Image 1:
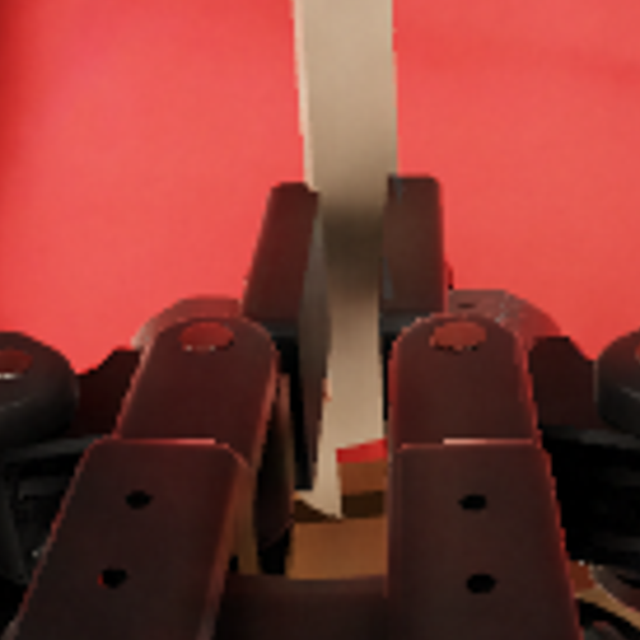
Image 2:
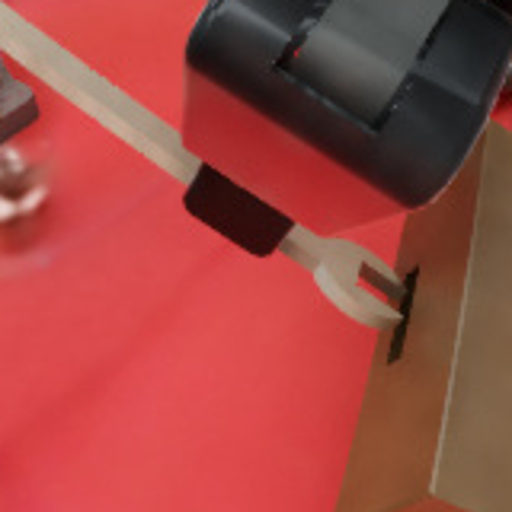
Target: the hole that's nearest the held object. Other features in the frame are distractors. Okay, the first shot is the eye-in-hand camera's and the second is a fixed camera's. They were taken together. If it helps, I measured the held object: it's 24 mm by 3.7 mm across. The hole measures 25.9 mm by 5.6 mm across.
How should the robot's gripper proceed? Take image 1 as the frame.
Swing the held object's tail end 8° left, pivoting on its leading end. Roll it 22° clockwise, as seen from its tail end. Then push it straight in.

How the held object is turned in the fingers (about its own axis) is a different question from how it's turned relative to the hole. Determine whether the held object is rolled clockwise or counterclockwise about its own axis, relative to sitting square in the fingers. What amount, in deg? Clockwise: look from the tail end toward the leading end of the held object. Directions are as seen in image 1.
22° counterclockwise
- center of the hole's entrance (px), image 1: (372,504)
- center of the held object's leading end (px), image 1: (374,500)
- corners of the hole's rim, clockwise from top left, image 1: (285,499), (463,480), (464,506), (282,526)
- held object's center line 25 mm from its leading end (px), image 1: (364,361)
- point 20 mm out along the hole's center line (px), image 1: (343,400)
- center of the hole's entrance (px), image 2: (403,314)
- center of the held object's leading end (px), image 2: (400,309)
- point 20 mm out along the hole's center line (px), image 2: (327,271)
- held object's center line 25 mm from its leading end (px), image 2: (307,246)
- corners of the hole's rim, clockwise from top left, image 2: (406,275), (420,263), (400,357), (385,367)
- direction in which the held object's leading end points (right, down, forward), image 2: [0.81, 0.58, 0.03]
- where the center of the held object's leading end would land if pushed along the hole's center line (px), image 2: (404,311)
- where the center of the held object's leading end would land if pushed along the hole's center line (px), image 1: (376,505)
